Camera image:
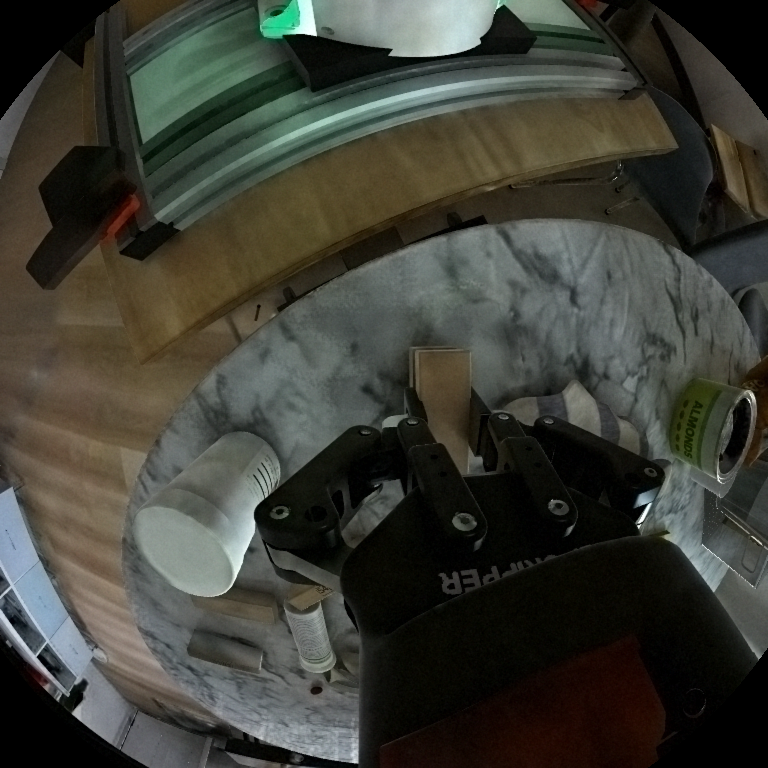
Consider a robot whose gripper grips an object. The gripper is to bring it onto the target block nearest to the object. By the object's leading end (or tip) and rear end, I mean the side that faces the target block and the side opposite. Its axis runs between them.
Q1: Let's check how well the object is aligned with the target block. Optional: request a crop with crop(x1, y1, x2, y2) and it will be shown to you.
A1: crop(300, 310, 560, 570)
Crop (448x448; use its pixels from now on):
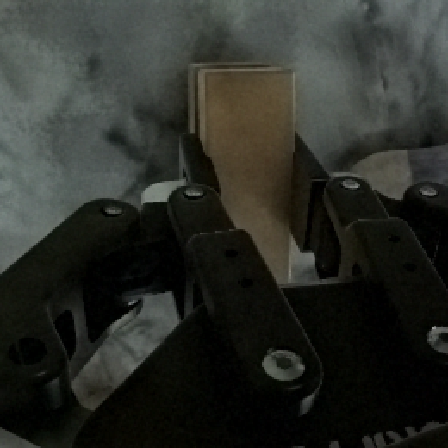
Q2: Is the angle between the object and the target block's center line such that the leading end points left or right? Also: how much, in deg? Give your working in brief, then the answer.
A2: Leading end at (241, 194)
10 mm back along its center line: (247, 203)
If it were straight, that would be at (249, 204)
The difference has a component of 1.3 px left
At about 3.41 px/mm, that's 1.3 / 3.41 = 0.4 mm
Its rear end leans asin(0.4 / 10) = 2° that way, so its leading end points right
Answer: Right, 2 deg
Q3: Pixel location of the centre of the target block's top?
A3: (233, 181)
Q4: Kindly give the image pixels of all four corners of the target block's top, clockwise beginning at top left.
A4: (193, 65), (272, 63), (266, 282), (194, 288)
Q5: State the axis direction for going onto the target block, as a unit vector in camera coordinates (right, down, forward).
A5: [-0.06, -0.19, 0.98]
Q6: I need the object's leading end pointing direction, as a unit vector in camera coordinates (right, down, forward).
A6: [-0.03, -0.15, 0.99]
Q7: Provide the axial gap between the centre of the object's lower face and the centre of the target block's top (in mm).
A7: 12.2 mm
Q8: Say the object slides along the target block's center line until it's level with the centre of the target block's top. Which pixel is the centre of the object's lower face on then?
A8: (232, 182)
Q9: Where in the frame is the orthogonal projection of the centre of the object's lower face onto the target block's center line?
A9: (242, 192)
